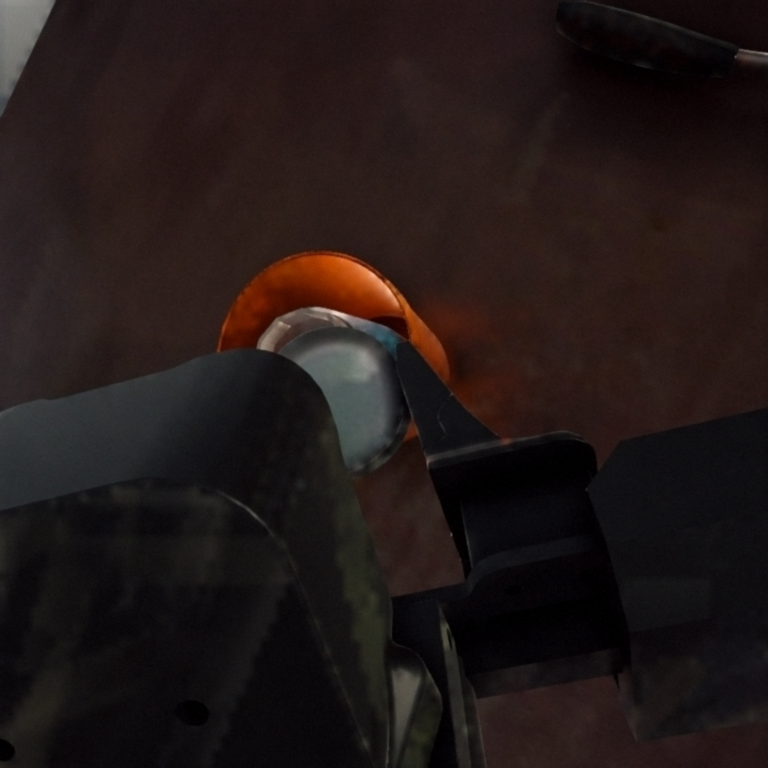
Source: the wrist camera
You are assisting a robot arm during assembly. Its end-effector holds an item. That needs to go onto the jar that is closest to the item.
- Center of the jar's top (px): (302,364)
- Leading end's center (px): (340,407)
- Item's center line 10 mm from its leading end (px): (331,399)
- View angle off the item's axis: 20°
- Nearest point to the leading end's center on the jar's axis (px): (283,359)
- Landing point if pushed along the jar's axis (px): (356,410)

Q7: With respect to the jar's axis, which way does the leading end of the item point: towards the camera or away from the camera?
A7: Away

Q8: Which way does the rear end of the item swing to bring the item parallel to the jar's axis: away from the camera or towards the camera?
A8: Away

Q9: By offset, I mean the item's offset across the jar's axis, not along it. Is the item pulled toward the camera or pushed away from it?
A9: pulled

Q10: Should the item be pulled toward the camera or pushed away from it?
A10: pushed

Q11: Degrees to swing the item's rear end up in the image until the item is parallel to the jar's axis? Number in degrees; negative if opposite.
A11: -11

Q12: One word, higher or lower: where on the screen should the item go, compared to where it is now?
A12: higher

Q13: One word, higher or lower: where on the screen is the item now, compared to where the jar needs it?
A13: lower
